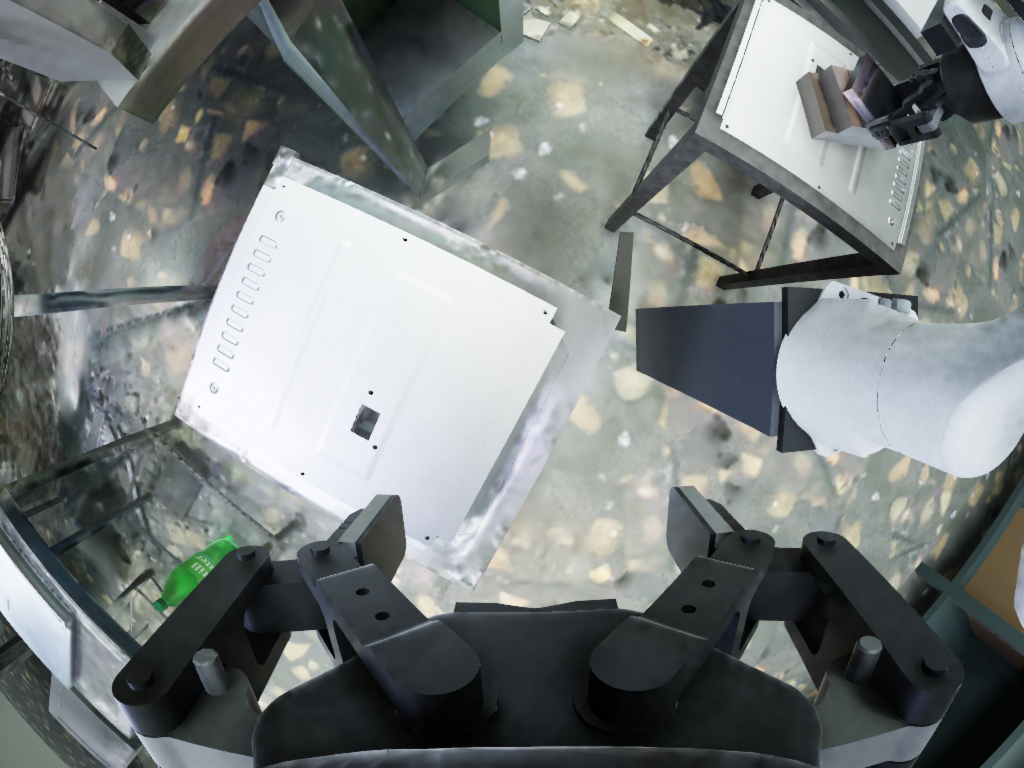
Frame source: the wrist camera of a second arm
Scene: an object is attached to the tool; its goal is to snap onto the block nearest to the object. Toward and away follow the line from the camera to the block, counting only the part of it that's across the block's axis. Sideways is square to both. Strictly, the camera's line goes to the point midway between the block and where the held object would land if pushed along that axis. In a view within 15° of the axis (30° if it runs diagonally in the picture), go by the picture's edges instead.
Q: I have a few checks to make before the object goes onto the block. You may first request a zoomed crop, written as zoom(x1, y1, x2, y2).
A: zoom(810, 40, 940, 170)
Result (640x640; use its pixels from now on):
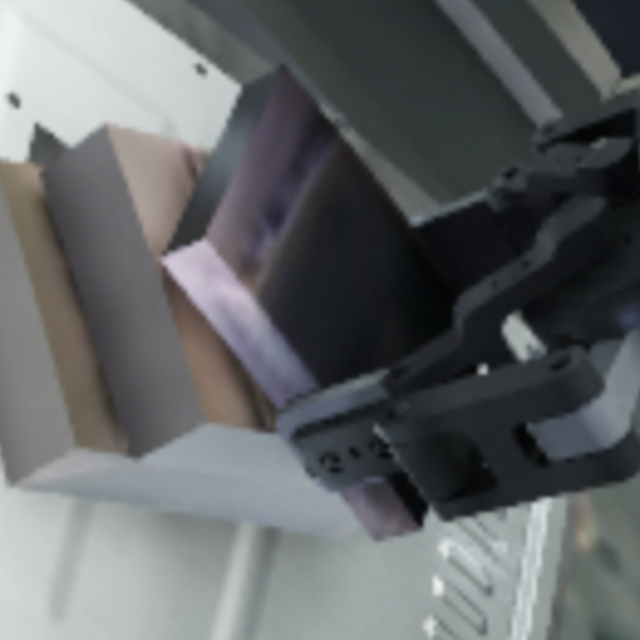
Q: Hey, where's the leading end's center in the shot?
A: (313, 308)
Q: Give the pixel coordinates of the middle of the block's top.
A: (290, 297)
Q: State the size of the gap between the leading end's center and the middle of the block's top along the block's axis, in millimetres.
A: 4.1 mm
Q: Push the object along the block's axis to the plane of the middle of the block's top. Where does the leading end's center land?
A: (303, 314)
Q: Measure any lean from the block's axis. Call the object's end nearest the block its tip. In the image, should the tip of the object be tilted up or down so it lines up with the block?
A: down
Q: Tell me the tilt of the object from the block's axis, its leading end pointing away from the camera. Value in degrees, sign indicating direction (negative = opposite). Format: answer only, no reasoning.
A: -2
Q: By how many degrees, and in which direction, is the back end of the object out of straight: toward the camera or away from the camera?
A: 2°, away from the camera
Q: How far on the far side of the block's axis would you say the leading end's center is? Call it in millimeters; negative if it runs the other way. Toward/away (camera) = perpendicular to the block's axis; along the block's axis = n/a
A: 0.9
